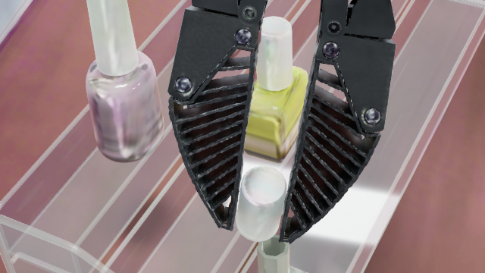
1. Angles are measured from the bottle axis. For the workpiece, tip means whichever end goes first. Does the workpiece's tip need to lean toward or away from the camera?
It needs to lean toward the camera.
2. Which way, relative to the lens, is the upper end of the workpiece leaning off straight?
Toward the lens
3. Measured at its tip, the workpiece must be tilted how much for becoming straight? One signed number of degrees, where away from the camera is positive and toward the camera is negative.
-16°
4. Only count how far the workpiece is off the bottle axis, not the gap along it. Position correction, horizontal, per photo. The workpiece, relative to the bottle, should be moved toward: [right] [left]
Right
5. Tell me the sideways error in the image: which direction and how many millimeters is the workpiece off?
Left, 5.4 mm
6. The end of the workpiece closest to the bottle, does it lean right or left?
It leans left.
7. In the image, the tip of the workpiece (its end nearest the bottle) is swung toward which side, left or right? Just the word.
left
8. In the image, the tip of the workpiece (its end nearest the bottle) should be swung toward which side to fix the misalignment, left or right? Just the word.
right
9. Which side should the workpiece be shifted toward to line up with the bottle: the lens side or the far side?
the lens side
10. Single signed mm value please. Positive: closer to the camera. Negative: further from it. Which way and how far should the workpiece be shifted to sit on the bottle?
5.4
